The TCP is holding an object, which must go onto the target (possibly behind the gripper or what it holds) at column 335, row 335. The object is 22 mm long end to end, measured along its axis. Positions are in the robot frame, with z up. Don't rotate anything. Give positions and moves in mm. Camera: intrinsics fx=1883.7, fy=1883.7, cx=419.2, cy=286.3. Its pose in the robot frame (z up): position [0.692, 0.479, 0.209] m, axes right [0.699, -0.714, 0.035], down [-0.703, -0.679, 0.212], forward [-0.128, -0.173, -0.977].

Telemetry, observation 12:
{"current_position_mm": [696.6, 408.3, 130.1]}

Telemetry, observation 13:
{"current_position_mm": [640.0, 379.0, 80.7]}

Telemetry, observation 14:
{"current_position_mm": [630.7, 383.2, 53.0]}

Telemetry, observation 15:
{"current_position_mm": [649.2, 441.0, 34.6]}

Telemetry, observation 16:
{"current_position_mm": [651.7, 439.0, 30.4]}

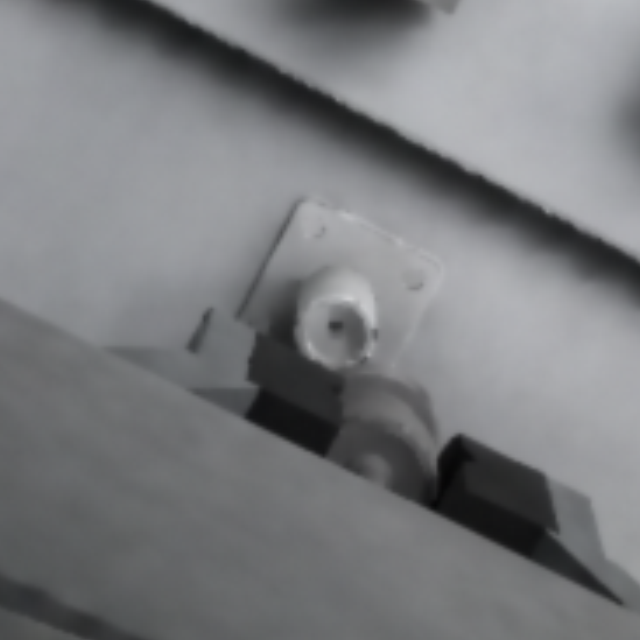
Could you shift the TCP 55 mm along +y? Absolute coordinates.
[651.7, 494.0, 30.4]
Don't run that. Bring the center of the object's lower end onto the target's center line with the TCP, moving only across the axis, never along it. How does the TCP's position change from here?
[4.7, 9.0, 0.0]
